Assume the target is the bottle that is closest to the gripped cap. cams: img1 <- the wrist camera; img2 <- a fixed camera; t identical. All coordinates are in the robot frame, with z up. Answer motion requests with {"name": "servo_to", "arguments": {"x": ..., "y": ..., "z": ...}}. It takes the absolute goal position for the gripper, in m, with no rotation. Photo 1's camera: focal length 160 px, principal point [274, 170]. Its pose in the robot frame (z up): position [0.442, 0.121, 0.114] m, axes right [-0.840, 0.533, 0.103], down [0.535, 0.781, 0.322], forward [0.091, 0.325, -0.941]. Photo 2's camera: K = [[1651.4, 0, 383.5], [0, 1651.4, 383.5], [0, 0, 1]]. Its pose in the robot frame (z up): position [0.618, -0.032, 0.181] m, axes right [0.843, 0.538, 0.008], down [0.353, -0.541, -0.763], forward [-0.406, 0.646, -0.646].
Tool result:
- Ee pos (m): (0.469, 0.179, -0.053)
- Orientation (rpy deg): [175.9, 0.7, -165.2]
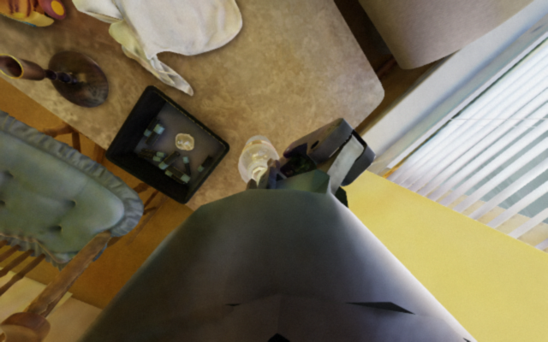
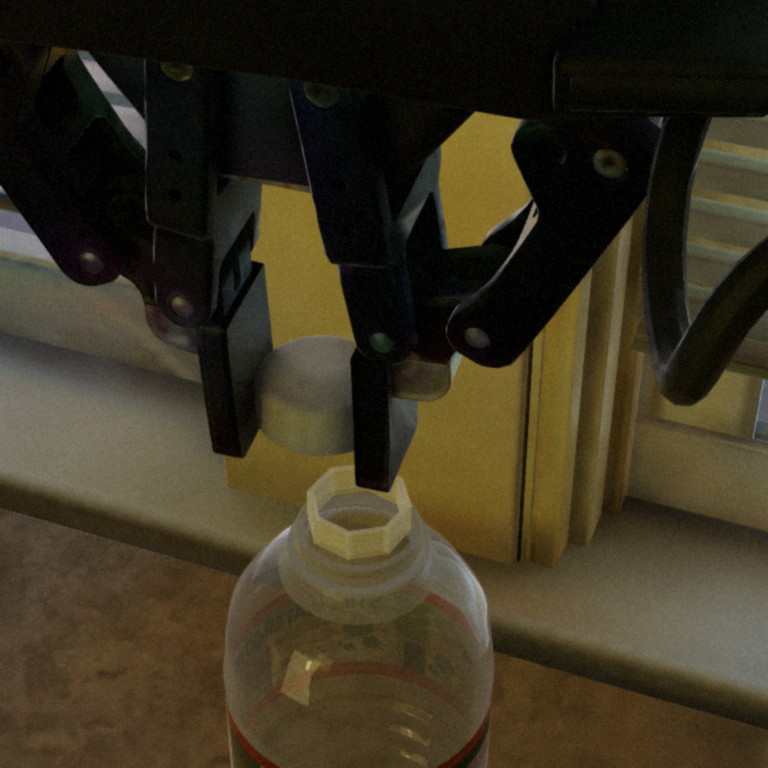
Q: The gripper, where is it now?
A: (0.469, 0.179, -0.053)

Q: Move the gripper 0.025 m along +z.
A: {"name": "servo_to", "arguments": {"x": 0.469, "y": 0.179, "z": -0.028}}
